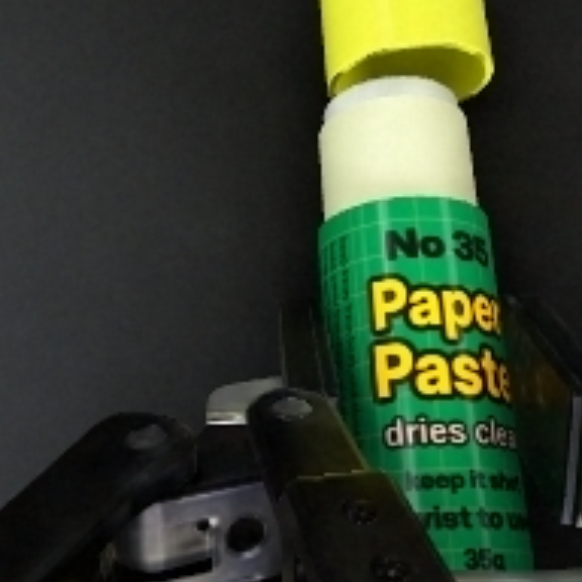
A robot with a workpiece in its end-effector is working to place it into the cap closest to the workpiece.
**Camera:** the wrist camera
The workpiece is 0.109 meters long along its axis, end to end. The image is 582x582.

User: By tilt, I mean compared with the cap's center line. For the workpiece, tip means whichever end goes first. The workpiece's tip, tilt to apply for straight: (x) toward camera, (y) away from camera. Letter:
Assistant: x
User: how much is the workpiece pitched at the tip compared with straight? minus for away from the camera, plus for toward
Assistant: -4°
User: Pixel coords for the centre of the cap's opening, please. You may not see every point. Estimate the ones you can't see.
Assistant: (409,83)
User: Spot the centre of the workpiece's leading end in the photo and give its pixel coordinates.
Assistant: (389,109)
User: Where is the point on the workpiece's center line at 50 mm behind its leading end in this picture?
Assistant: (415,369)
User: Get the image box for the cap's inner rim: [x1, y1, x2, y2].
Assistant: [335, 46, 486, 115]
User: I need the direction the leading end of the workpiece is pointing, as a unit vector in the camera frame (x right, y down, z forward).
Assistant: [-0.02, -0.93, 0.37]
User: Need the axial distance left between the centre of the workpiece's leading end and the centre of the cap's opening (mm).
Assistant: 3.9 mm
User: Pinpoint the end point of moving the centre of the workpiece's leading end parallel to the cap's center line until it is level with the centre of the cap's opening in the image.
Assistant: (387,90)
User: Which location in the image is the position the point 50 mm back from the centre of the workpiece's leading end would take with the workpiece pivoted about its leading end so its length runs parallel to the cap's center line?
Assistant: (418,373)
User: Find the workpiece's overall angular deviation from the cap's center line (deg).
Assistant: 4 degrees
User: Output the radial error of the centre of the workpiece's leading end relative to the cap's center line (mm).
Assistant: 4.5 mm
